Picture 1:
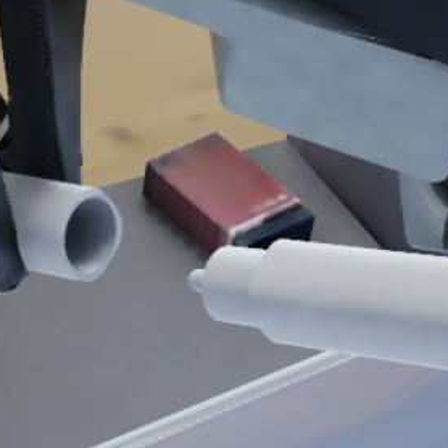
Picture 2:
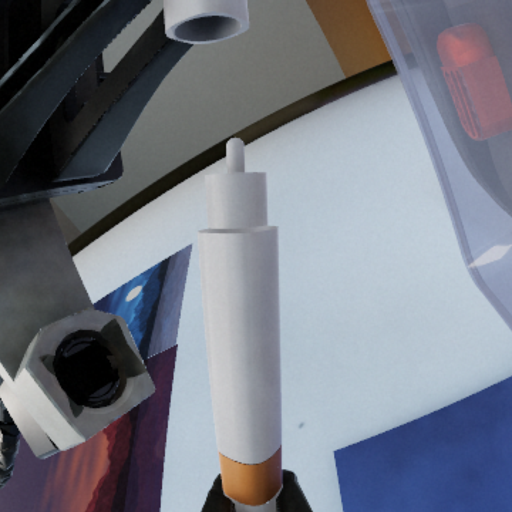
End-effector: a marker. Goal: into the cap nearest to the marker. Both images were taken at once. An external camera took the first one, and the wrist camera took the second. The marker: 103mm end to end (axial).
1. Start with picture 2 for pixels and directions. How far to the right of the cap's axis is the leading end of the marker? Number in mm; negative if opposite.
+3
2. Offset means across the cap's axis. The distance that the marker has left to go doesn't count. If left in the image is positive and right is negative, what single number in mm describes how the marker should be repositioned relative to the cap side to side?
+3 mm
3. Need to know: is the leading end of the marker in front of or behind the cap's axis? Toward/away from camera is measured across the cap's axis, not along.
Behind
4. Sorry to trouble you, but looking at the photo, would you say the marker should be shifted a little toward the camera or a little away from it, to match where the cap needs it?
toward
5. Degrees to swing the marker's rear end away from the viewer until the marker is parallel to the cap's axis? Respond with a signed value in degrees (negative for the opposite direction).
0
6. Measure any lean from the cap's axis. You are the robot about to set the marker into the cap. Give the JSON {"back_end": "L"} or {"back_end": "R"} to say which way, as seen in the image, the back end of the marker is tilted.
{"back_end": "L"}
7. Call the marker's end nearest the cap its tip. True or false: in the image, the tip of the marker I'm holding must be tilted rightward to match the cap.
False
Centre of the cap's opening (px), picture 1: (90, 235)
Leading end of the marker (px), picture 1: (190, 279)
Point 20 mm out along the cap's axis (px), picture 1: (197, 256)
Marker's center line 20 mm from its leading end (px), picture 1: (306, 294)
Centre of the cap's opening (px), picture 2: (207, 29)
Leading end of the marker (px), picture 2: (234, 137)
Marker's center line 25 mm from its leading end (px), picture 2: (240, 281)
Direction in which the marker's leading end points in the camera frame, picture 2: [-0.03, -0.92, -0.38]
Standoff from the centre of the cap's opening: 20 mm
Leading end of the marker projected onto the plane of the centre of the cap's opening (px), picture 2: (224, 31)
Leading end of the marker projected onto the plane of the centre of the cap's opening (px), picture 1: (84, 256)
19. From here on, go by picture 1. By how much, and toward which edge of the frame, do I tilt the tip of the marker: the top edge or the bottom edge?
3° toward the top edge
